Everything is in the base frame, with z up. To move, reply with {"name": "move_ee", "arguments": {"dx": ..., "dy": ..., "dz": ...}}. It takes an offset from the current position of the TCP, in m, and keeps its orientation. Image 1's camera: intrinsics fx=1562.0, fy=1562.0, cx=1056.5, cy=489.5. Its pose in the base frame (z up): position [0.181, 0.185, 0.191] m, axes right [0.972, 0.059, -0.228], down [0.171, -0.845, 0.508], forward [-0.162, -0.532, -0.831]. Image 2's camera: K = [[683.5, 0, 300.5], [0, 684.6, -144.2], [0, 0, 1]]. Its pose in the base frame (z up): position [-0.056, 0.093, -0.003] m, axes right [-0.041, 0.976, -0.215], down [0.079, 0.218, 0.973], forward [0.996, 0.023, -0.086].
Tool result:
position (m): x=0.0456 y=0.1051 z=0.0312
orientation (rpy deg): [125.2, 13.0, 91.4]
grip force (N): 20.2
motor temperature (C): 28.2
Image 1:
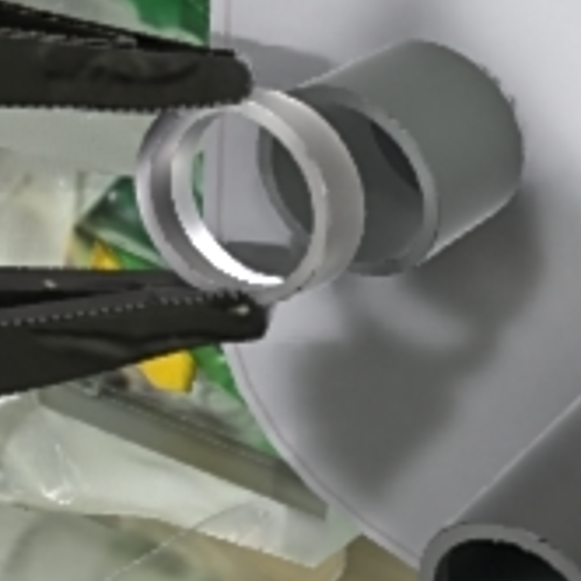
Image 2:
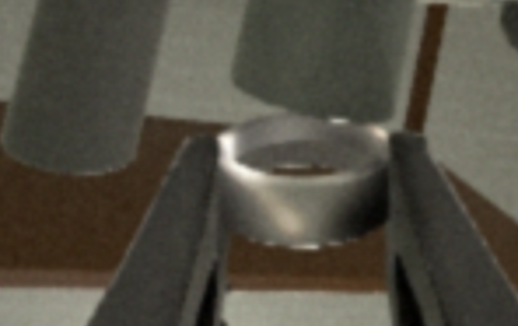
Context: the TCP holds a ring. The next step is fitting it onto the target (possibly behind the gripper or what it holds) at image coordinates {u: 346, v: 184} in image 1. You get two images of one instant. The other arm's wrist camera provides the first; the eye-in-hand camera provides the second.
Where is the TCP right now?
x=0.0456 y=0.1051 z=0.0312
